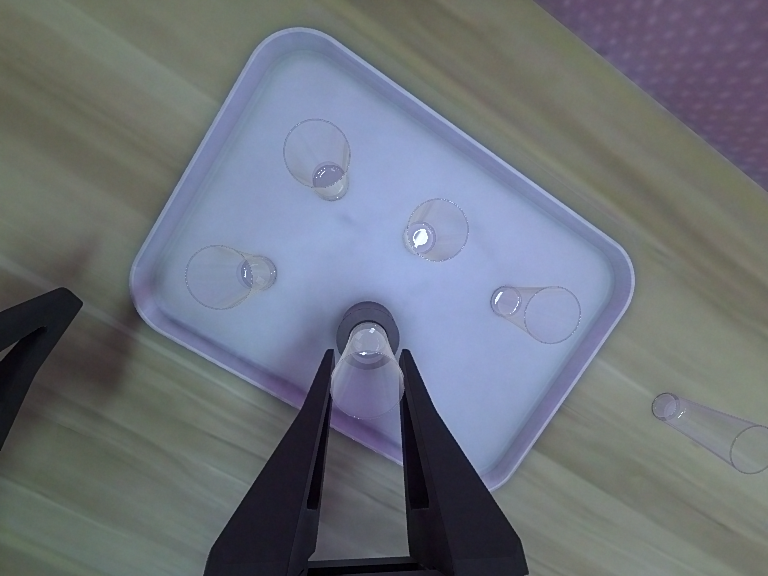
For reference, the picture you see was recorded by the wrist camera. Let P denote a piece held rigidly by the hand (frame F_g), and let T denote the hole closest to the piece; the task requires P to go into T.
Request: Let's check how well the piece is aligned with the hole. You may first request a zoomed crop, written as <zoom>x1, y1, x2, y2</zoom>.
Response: <zoom>320, 290, 440, 410</zoom>
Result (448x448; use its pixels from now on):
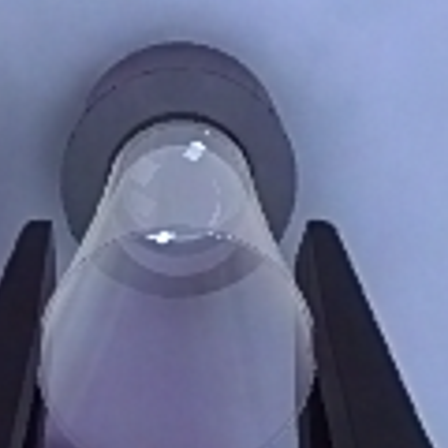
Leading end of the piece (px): (180, 184)
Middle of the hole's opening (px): (179, 184)
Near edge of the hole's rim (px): (178, 111)
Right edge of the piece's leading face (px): (250, 183)
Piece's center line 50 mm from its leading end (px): (175, 338)
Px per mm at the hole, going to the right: 5.8
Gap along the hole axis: 1.4 mm
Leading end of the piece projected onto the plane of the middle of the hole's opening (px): (180, 182)
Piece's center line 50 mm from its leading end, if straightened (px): (183, 301)

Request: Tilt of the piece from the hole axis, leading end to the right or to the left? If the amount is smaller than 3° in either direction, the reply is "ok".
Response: ok

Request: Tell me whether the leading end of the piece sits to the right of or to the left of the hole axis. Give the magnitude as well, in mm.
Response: Right, 0.2 mm

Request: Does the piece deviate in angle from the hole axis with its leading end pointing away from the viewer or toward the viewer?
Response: Toward

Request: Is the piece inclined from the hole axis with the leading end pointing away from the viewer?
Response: No
